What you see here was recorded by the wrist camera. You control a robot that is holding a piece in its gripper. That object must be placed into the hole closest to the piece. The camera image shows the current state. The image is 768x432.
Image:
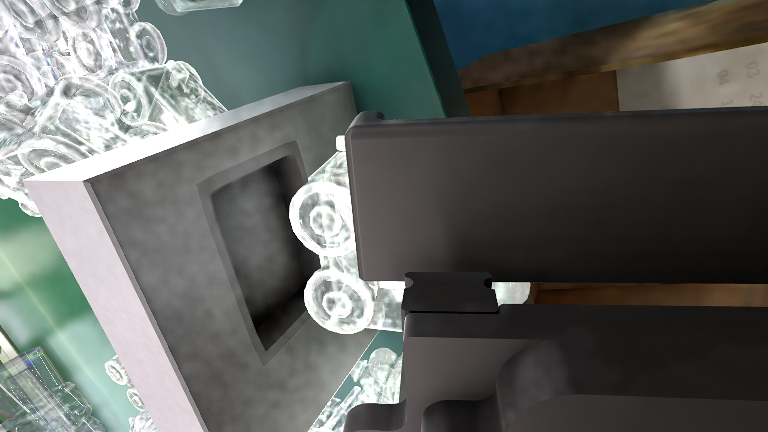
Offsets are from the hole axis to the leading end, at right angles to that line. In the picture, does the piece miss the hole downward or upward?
It misses upward in the picture.
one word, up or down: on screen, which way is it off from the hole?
up
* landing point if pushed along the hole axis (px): (294, 234)
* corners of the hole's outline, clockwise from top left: (205, 194), (294, 148), (330, 285), (264, 354)
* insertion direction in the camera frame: [-0.88, -0.05, 0.47]
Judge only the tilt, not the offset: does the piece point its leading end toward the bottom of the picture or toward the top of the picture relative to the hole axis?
down
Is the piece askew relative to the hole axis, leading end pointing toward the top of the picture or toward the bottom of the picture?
down
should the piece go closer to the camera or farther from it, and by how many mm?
closer to the camera, 6 mm
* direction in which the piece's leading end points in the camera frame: [-0.98, -0.02, 0.21]
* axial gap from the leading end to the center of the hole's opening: 0.009 m
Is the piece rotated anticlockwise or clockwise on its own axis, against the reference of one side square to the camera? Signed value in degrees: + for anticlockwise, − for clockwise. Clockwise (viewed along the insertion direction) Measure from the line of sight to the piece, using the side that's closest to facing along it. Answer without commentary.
29.0
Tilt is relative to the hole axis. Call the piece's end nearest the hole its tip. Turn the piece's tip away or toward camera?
away
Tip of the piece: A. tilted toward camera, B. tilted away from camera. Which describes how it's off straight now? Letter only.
A
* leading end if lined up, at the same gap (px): (302, 250)
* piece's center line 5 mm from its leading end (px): (331, 236)
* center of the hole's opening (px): (279, 248)
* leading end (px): (316, 236)
